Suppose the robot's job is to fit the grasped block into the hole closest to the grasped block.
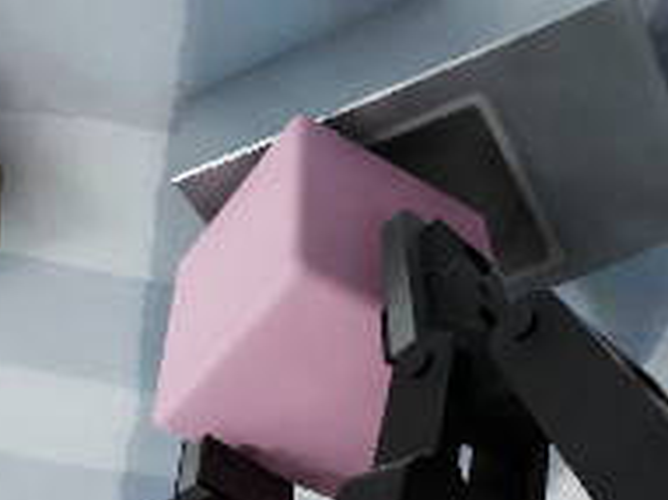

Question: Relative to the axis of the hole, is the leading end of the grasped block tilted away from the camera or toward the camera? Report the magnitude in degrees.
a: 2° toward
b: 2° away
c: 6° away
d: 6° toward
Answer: c
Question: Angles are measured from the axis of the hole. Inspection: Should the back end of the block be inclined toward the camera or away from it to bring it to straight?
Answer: The back end should be inclined 6° away from the camera.
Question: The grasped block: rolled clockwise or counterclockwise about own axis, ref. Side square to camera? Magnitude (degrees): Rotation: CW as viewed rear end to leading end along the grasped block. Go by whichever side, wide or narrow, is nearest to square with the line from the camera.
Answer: clockwise, 36°
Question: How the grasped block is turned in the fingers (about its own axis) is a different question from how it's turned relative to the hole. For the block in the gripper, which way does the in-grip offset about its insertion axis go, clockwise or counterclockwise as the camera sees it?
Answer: counterclockwise
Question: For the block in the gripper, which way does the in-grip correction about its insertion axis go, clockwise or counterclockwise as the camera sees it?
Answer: clockwise
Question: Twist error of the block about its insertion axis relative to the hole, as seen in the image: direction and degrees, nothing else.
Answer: counterclockwise 28°
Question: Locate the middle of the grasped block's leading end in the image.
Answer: (330, 240)
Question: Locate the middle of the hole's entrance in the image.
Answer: (412, 228)
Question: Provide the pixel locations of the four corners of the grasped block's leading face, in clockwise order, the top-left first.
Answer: (299, 106), (486, 214), (355, 350), (177, 262)
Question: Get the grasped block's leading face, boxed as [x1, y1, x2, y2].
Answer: [177, 106, 486, 350]
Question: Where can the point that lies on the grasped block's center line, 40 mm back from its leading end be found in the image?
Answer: (333, 372)
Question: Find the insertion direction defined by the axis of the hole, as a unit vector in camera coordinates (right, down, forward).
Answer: [0.03, -0.51, 0.86]
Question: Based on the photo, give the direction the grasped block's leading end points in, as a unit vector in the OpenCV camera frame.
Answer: [0.03, -0.42, 0.90]
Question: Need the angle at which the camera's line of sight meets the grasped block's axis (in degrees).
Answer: 38°
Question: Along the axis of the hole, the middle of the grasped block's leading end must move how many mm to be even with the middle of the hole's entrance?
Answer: 4 mm
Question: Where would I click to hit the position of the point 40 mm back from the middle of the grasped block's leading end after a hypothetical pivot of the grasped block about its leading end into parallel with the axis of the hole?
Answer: (332, 386)
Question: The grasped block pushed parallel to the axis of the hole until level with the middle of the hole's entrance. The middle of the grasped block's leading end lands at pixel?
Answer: (329, 229)
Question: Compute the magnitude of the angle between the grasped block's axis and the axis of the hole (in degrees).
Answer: 6°
